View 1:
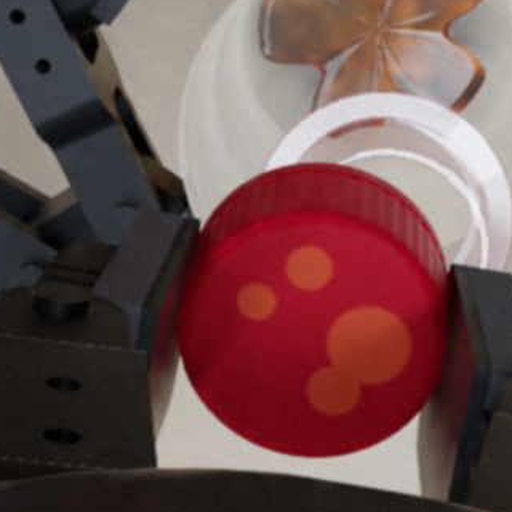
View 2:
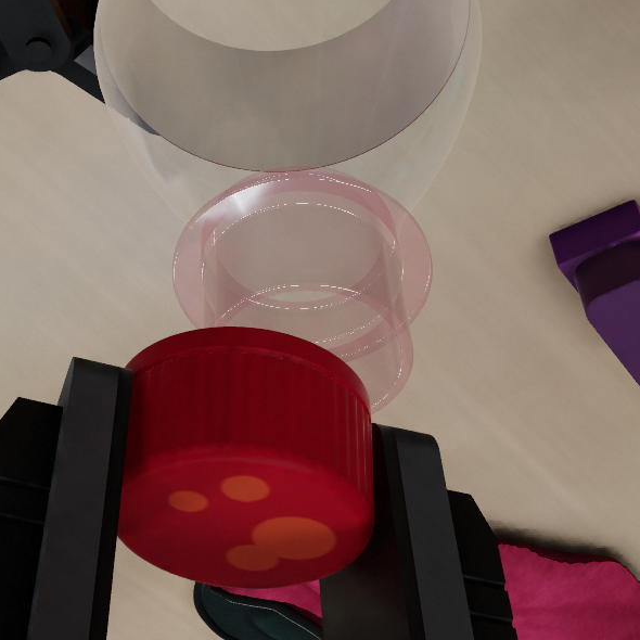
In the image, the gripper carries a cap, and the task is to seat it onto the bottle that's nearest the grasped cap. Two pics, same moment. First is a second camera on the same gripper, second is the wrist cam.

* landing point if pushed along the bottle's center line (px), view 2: [241, 370]
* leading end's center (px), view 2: [241, 404]
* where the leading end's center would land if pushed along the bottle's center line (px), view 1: [321, 271]
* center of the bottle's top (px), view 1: [384, 250]
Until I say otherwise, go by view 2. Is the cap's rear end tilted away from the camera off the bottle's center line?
yes
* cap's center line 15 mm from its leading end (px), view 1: [310, 338]
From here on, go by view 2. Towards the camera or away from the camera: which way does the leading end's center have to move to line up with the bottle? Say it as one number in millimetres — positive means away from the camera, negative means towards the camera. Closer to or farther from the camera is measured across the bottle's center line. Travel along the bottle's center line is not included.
-1.5
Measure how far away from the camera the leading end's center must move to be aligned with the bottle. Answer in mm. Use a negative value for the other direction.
-1.5
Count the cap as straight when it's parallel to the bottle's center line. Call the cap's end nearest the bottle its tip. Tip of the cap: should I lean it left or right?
Left.
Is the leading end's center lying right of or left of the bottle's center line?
left
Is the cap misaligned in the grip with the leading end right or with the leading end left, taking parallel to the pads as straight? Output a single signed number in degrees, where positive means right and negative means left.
+0.9
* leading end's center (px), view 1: [318, 284]
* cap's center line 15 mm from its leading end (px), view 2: [236, 522]
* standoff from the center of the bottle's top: 5.3 mm
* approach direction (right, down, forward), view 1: [0.04, -0.20, 0.98]
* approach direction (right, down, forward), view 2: [0.09, -0.58, 0.81]
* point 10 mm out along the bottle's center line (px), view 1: [383, 273]
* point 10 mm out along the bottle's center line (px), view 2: [310, 428]
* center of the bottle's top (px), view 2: [306, 361]
